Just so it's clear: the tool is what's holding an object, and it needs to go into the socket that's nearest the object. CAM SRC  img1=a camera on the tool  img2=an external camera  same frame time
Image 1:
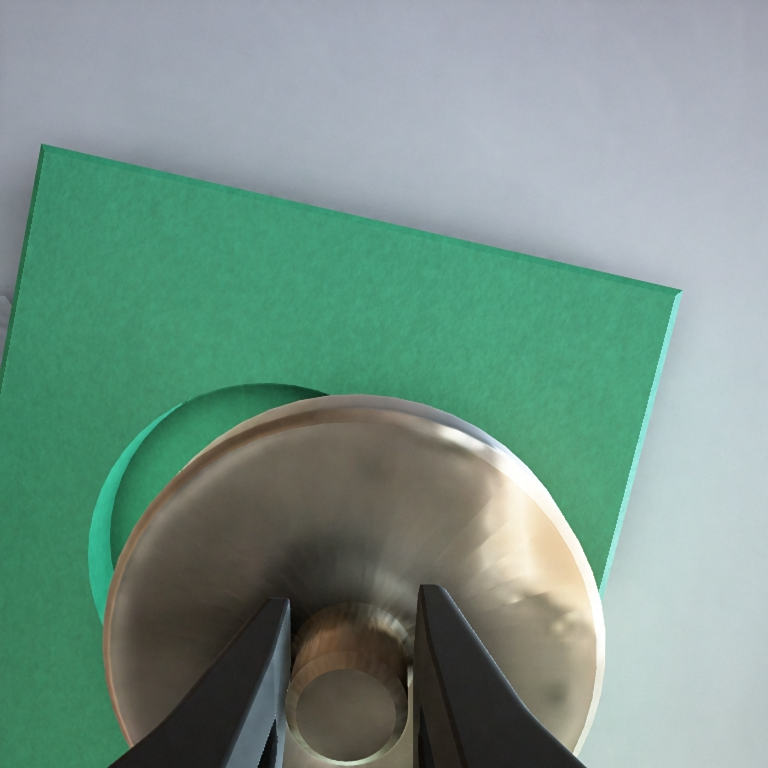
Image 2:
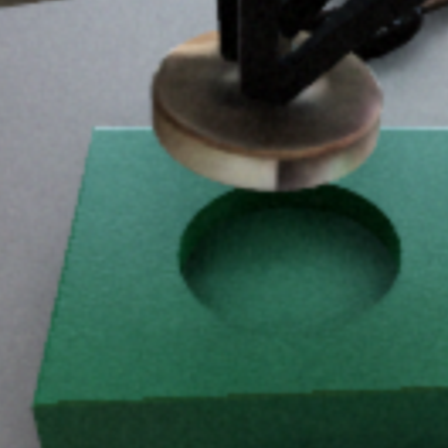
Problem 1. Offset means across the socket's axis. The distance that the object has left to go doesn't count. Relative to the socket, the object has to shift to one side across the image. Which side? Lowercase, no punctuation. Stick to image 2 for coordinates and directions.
right

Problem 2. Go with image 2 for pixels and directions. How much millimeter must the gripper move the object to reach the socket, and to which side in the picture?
7.5 mm to the right

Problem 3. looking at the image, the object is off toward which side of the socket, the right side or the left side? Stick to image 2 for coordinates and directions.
the left side

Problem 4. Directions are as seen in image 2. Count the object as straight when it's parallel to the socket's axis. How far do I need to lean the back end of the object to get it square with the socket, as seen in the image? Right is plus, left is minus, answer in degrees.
-4°

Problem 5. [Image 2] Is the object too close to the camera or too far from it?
Too far

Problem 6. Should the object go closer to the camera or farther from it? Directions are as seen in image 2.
Closer

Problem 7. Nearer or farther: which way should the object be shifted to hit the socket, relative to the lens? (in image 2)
Nearer
